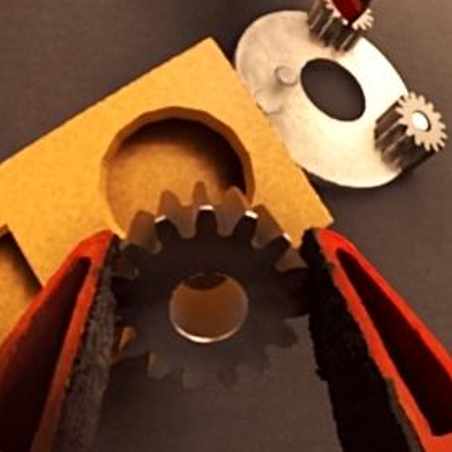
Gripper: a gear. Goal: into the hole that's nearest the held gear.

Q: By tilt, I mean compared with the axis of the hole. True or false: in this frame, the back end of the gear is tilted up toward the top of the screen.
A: False
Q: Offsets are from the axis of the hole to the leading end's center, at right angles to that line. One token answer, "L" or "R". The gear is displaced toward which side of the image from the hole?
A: R
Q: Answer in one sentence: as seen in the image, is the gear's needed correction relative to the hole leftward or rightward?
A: Its needed correction is leftward.
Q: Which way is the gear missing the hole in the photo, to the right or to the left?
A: It's missing it to the right.
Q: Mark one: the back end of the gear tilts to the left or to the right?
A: left
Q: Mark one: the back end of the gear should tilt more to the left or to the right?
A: right
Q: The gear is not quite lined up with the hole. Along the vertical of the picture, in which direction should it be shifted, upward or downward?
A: Upward
